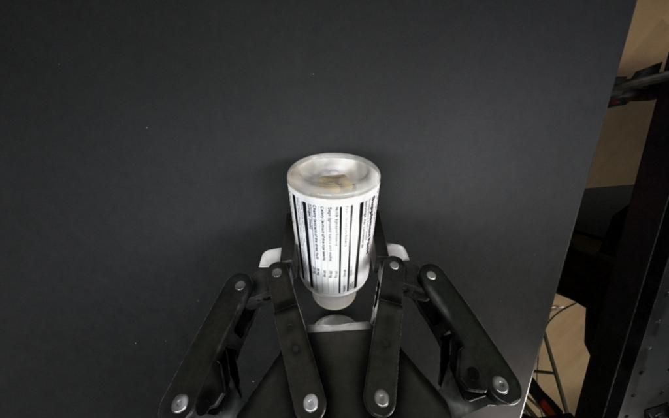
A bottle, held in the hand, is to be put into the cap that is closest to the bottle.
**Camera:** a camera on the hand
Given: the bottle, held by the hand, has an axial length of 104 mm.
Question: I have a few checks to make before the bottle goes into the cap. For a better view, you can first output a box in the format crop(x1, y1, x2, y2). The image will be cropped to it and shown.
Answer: crop(190, 128, 480, 418)
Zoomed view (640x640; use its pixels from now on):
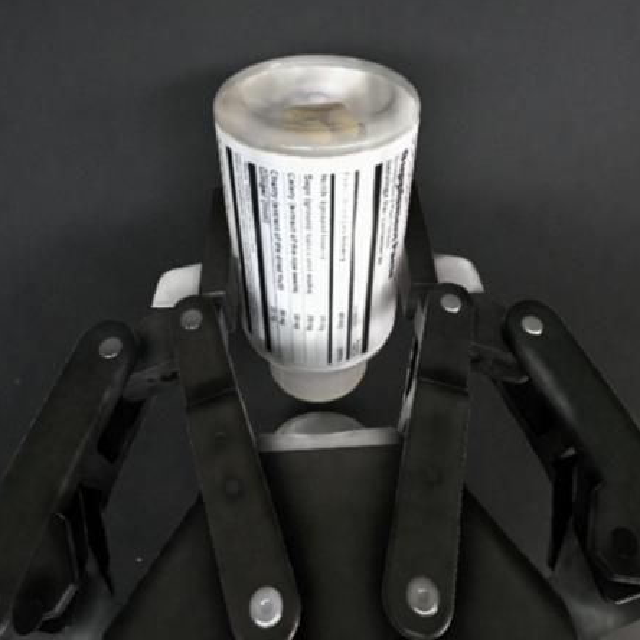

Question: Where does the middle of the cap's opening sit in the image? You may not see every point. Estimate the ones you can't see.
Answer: (322, 448)

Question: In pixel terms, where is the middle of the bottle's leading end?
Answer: (318, 356)

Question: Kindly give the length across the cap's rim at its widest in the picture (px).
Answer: 95

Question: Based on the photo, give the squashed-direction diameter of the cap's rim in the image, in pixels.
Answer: 71

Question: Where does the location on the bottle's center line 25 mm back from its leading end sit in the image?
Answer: (317, 309)

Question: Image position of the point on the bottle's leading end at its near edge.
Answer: (317, 402)

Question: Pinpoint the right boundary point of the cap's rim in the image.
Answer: (370, 448)

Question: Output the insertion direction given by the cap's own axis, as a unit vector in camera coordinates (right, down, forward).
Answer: [0.00, 0.97, 0.23]

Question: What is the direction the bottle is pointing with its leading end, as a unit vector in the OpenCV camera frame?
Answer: [0.00, 0.82, 0.57]

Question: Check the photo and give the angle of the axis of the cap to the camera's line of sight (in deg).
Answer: 48

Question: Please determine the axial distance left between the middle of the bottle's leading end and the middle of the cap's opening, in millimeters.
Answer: 35.9

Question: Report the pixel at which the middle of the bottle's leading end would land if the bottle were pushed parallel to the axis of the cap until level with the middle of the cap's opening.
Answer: (318, 441)

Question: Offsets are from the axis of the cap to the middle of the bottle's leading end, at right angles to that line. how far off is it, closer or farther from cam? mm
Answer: farther, 3.2 mm

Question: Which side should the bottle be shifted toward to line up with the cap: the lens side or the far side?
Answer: the lens side

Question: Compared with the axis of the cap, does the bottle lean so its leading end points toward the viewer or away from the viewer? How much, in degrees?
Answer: 21 degrees away

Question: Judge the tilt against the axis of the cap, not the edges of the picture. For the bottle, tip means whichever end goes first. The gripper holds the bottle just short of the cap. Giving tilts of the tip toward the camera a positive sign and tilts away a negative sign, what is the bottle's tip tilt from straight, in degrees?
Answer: -21°
